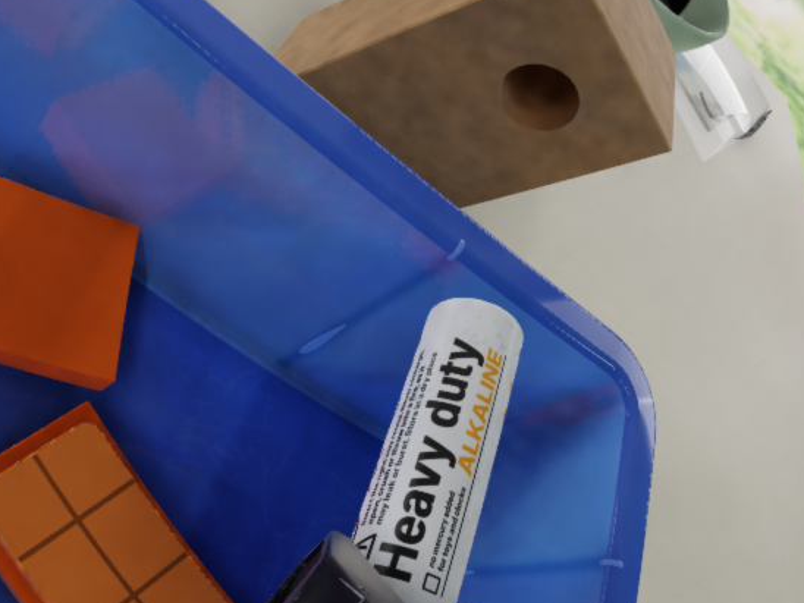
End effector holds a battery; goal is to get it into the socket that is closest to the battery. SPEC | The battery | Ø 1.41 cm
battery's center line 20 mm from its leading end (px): [441, 445]
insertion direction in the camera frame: [0.24, -0.63, 0.74]
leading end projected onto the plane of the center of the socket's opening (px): [545, 81]
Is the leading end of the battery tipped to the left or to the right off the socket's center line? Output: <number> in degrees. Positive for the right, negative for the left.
0
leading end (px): [476, 325]
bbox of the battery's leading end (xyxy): [429, 294, 524, 354]
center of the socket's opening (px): [538, 98]
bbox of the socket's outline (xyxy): [498, 64, 579, 130]
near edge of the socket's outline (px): [547, 65]
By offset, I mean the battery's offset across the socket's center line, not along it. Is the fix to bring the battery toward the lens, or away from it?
Away from the lens, 5 mm.
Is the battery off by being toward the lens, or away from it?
Toward the lens, 5 mm.
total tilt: 0 degrees
